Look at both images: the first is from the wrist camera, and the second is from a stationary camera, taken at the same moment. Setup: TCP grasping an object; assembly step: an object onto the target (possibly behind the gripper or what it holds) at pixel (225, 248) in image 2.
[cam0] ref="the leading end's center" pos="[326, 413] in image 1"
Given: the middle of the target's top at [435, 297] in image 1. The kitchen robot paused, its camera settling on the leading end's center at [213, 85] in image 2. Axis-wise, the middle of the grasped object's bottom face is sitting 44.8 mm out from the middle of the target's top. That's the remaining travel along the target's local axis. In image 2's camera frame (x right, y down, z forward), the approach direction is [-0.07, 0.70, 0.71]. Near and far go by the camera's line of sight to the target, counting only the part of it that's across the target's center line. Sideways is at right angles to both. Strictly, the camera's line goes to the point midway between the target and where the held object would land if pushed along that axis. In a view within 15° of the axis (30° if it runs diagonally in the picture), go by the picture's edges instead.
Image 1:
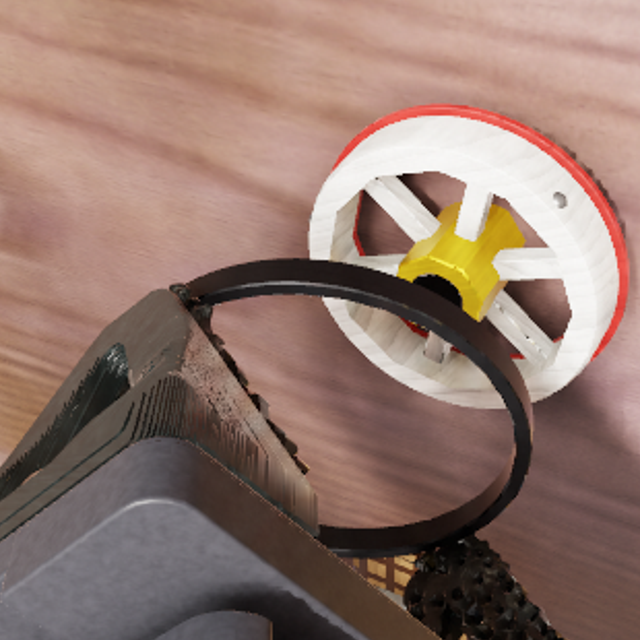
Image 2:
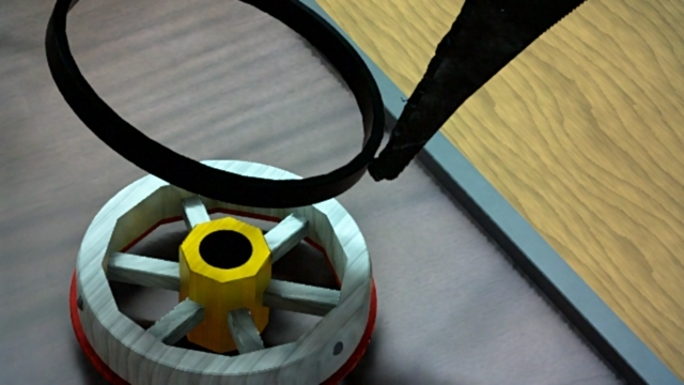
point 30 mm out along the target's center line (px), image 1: [369, 386]
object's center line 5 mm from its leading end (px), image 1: [321, 434]
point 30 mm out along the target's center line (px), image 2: [228, 152]
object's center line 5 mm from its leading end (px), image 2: [222, 67]
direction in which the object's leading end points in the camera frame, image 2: [-0.38, 0.71, 0.59]
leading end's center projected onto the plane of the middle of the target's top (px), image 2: [209, 234]
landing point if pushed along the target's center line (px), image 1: [431, 274]
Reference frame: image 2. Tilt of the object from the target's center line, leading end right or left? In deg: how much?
left, 18.5°
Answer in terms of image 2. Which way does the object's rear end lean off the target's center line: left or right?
right
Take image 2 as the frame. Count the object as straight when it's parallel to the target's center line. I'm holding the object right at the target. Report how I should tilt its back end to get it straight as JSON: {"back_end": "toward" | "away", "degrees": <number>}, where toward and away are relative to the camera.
{"back_end": "toward", "degrees": 5.4}
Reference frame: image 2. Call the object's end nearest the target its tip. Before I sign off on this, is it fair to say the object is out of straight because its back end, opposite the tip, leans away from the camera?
Yes
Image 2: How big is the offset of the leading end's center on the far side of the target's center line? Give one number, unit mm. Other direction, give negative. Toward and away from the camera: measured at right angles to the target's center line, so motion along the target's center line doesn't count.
4.3
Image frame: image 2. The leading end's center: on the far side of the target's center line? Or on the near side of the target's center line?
far side
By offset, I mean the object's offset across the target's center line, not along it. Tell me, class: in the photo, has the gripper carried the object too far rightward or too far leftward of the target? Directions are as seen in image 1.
It has carried it too far leftward.
